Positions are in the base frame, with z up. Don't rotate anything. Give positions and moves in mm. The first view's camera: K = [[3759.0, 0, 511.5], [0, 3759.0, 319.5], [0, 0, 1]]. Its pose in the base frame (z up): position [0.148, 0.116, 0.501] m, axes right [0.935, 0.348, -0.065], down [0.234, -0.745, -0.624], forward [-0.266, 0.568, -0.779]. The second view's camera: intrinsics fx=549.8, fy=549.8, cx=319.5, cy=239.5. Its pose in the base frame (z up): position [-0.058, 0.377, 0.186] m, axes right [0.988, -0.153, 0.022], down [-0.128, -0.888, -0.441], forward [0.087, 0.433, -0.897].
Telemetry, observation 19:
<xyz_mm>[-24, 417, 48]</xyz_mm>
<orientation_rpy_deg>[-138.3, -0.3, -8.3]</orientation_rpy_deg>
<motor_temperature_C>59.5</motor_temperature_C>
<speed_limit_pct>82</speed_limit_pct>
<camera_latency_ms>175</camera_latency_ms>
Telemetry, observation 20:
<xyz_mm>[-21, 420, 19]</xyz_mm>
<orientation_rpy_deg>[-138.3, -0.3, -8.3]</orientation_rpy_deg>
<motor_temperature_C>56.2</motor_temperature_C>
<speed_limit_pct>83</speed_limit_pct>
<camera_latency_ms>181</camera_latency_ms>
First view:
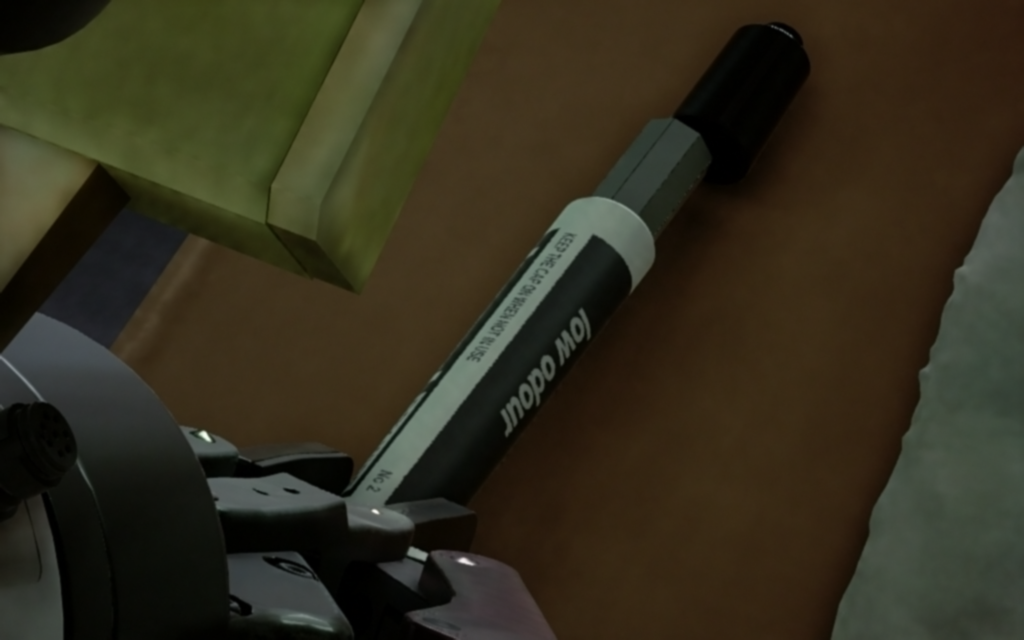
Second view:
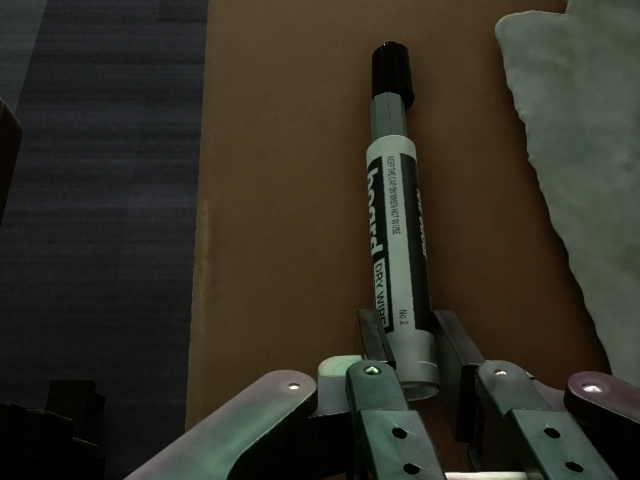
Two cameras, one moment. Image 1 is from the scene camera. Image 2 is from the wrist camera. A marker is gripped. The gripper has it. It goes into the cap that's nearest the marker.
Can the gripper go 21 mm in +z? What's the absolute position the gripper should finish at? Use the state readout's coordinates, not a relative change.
[-21, 420, 40]
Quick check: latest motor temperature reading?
56.2 C
